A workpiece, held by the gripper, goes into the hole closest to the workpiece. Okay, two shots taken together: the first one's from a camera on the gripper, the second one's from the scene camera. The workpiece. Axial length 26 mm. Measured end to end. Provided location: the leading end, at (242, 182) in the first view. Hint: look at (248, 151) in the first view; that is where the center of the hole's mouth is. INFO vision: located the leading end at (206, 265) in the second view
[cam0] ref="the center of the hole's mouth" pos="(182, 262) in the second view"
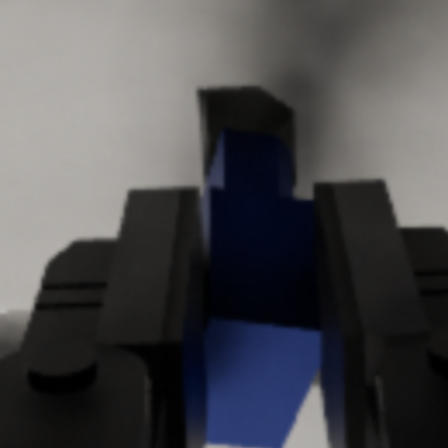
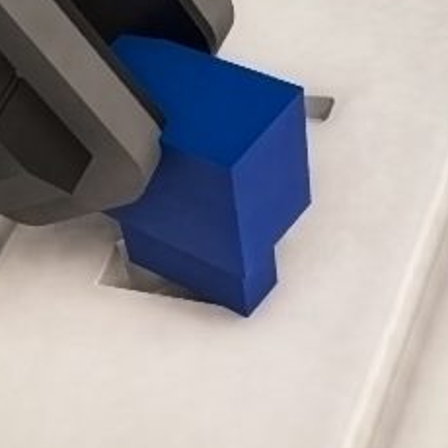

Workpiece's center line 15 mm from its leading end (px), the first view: (245, 294)
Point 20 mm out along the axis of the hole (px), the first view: (250, 291)
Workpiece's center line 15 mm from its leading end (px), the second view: (190, 173)
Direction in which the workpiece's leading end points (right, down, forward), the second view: [0.24, 0.60, 0.76]
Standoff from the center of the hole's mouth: 1.2 mm
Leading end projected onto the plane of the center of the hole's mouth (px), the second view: (208, 272)
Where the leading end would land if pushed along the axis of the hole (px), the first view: (242, 174)
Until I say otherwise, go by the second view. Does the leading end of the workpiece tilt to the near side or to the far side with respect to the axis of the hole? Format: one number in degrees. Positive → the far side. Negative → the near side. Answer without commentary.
+2
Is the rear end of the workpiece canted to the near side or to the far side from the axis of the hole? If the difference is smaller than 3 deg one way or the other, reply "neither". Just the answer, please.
neither
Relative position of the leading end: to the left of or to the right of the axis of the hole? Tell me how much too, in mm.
2.6 mm right
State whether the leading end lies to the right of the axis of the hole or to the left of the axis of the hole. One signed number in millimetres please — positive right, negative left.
+2.6
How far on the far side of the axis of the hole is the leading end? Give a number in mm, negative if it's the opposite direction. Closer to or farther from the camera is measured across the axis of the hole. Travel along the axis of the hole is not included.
-2.6
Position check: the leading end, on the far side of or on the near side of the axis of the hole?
Near side
